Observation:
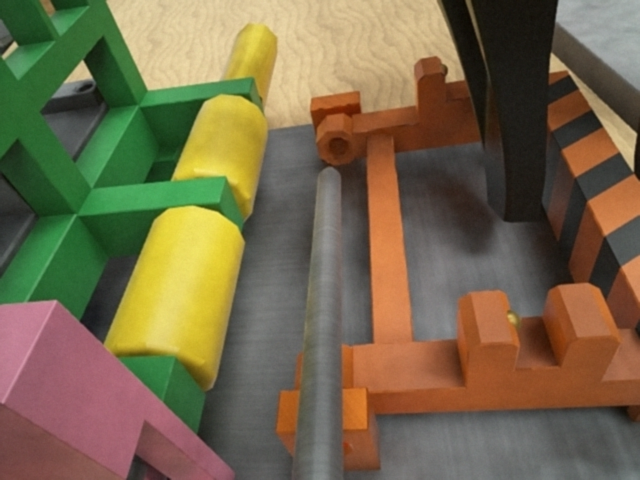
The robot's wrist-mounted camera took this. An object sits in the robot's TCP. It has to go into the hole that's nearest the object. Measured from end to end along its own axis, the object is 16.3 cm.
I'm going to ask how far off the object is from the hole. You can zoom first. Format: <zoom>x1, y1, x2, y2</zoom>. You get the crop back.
<zoom>170, 50, 400, 280</zoom>
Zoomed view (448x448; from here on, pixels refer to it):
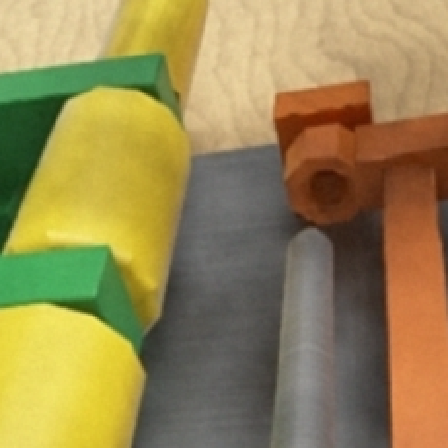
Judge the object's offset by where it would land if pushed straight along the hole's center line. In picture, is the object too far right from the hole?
No
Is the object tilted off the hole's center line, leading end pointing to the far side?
yes
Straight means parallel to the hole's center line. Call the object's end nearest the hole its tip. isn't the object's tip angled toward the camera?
no
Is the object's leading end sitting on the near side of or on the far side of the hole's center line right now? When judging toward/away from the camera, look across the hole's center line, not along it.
near side
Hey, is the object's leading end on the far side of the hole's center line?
no
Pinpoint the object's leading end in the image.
(311, 235)
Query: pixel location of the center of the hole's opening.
(327, 191)
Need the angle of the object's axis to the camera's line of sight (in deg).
24.4
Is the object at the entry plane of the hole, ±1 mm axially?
no
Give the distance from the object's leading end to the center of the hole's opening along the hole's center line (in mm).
20
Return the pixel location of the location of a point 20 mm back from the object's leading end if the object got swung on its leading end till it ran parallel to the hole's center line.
(306, 336)
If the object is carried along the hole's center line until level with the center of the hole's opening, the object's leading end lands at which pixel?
(314, 154)
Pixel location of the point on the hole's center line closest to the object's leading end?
(324, 272)
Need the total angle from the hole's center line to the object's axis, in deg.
14.5
